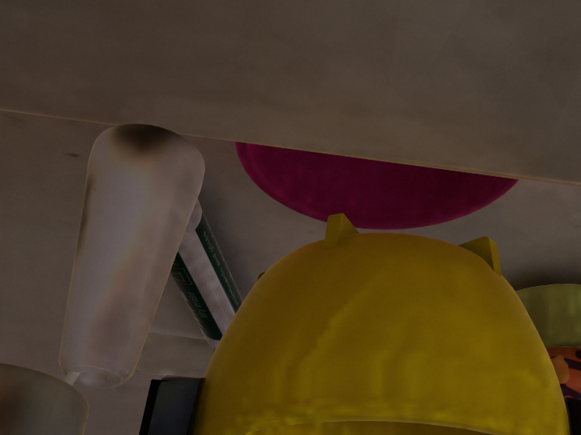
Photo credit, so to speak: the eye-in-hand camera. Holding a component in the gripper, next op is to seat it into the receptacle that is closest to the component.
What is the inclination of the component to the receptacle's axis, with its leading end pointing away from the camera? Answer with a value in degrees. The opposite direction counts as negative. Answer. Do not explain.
-1
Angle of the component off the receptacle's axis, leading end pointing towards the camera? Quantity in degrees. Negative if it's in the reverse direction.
1
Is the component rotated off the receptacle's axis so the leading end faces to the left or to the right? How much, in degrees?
Right, 1°
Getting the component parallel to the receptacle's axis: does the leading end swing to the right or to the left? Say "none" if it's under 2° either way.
none
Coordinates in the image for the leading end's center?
(385, 274)
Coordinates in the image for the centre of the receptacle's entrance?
(385, 153)
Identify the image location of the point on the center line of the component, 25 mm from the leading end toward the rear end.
(381, 417)
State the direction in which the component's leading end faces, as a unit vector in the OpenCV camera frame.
[0.02, -0.80, 0.60]
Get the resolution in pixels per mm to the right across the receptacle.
5.1
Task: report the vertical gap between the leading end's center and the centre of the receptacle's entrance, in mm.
27.0 mm
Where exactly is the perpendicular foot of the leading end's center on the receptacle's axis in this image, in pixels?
(385, 275)
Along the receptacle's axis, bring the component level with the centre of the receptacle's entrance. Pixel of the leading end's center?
(385, 152)
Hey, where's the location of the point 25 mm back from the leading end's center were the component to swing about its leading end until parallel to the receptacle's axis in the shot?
(385, 416)
